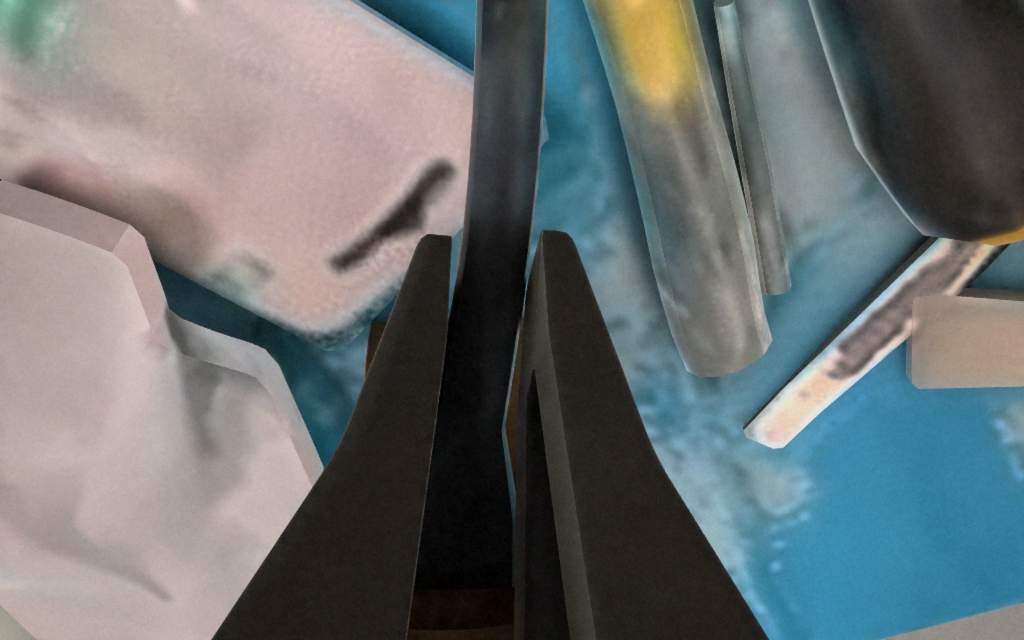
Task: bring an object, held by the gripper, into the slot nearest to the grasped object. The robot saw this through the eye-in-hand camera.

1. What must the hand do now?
Swing the object's rear end 5° left and 20° toward the camera, pivoting on its leading end. Then push it straight in.
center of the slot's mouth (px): (456, 600)
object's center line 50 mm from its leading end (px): (479, 193)
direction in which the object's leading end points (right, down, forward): [-0.07, 0.98, 0.20]
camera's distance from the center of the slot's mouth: 13.7 cm
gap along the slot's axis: 3 mm
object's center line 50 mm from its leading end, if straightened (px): (440, 235)
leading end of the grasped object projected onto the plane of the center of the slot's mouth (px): (453, 600)
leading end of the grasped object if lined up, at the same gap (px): (456, 581)
